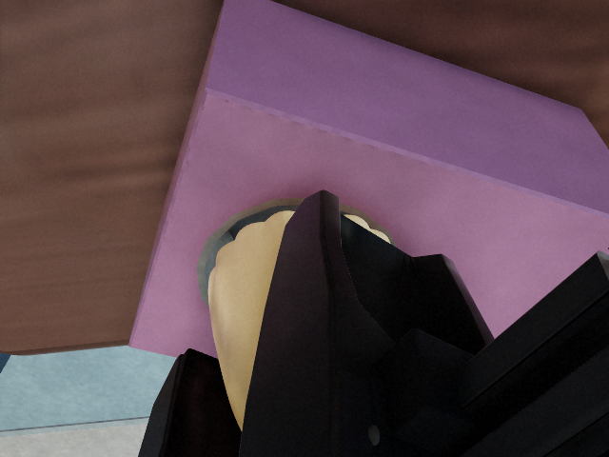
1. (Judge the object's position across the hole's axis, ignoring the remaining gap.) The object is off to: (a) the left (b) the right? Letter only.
b
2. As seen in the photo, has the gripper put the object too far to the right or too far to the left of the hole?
It has put it too far to the right.
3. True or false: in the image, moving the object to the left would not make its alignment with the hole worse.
True
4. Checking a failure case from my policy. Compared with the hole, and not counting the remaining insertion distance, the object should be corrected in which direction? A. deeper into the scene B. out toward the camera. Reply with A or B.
A
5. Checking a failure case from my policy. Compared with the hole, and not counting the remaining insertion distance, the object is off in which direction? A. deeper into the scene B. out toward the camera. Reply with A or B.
B
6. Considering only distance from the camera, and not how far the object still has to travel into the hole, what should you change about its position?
Move it farther from the camera
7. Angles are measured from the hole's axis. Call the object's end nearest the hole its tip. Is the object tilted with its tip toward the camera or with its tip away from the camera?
It's tilted 3° with its tip toward the camera.
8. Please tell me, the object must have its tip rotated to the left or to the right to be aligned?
To the right.
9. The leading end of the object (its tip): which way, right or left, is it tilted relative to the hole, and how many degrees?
Left, 4°
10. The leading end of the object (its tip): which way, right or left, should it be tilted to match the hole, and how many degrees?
Right, 4°
